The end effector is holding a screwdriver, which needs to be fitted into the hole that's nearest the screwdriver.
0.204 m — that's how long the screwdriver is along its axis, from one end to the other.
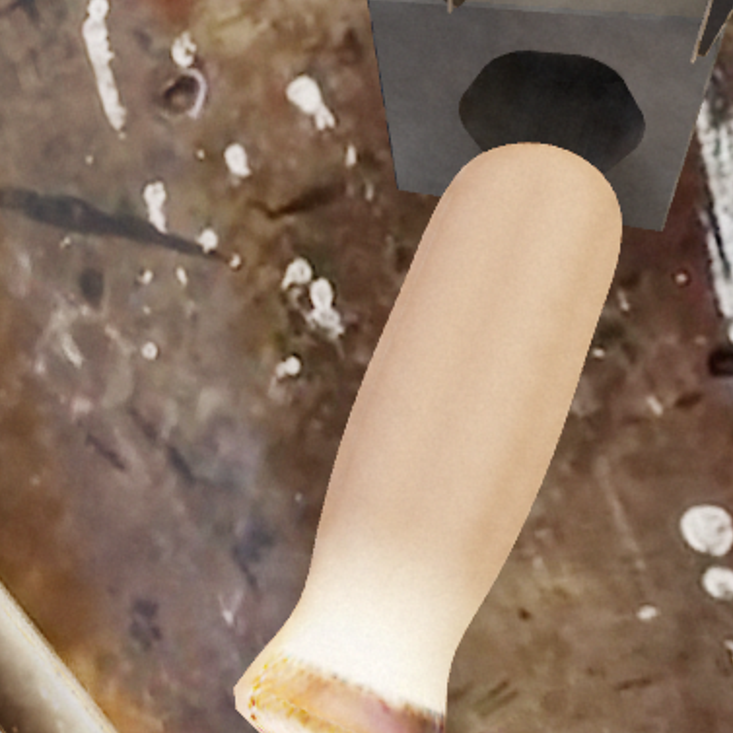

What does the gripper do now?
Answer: Swing the screwdriver's tail end 2° toward the viewer, pivoting on its leading end. Shift the screwdriver 2.5 mm to the left and 1.6 mm away from the viewer. Then guide it straight in.
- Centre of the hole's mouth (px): (548, 121)
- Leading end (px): (543, 179)
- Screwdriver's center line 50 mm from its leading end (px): (450, 433)
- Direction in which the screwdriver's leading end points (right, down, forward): [0.38, -0.89, 0.25]
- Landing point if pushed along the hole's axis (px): (563, 118)
